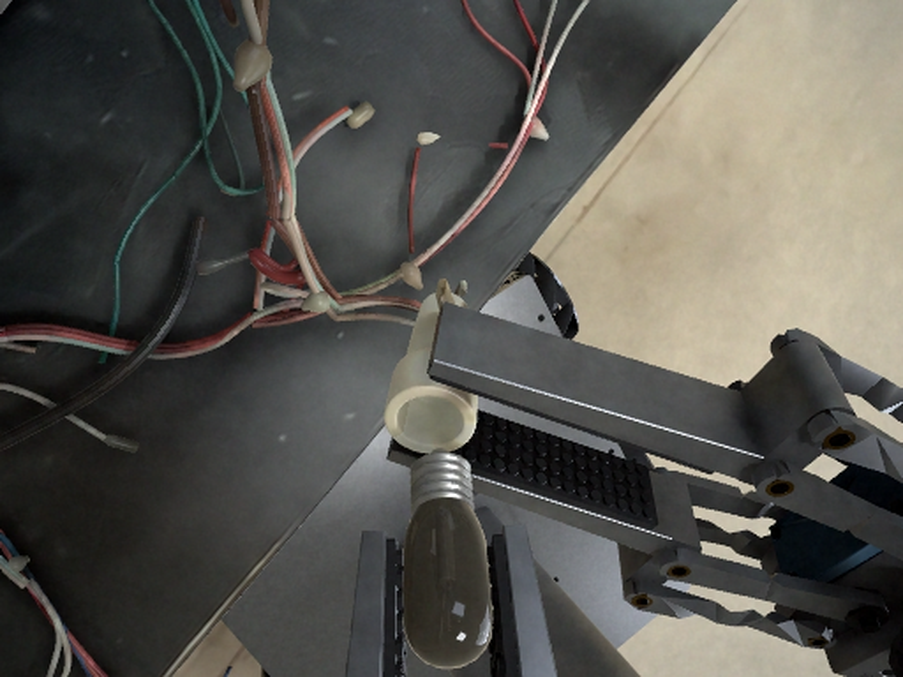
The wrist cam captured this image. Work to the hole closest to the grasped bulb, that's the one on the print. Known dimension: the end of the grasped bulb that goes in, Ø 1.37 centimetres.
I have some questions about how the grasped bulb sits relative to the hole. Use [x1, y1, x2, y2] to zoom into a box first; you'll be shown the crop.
[240, 297, 620, 677]
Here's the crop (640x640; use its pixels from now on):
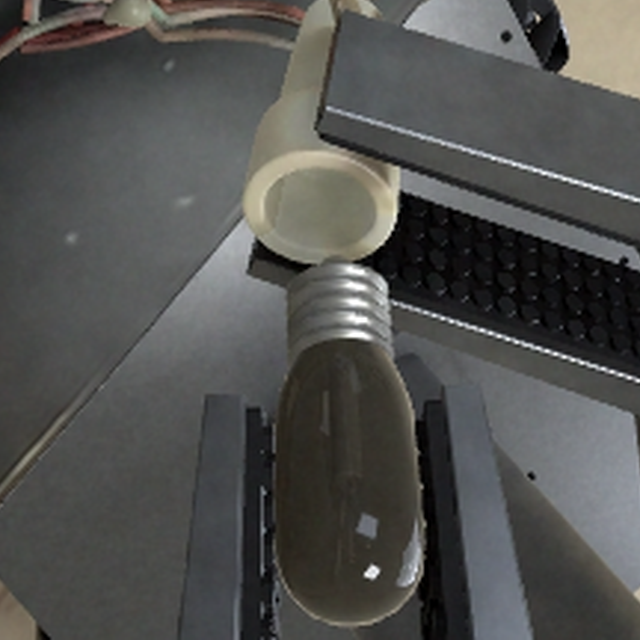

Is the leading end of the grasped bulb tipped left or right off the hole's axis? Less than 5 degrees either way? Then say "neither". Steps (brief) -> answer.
Leading end at [335, 263]
30 mm back along its center line: [347, 475]
If it were straight, that would be at [314, 455]
The difference has a component of 35.3 px right
At about 8.75 px/mm, that's 35.3 / 8.75 = 4.0 mm
Its rear end leans asin(4.0 / 30) = 8° that way, so its leading end points left
=> Left

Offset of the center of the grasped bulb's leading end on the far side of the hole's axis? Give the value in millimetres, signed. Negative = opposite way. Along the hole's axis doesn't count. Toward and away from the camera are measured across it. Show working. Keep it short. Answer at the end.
Leading end at [335, 263], hole at [318, 212]
Gap along the axis ≈ 4.6 mm
Pushed straight in, it lands at [338, 239]
Its miss has a component of 24.4 px farther from the camera
Scale that way ≈ 5.25 px/mm
Offset = 24.4 / 5.25 = 4.6 mm
=> 4.6

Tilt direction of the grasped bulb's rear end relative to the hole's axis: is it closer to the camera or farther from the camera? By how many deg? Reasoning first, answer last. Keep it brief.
If it were straight, the grasped bulb would be seen about 46° from end-on
It's seen about 53° from end-on
Its rear end leans 53 - 46 = 7° farther from the camera, so its leading end points closer to the camera
=> Farther, 7 degrees

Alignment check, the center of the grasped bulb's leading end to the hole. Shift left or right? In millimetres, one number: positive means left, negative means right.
3.1

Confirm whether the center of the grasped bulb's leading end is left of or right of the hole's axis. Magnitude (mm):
Right, 3.1 mm
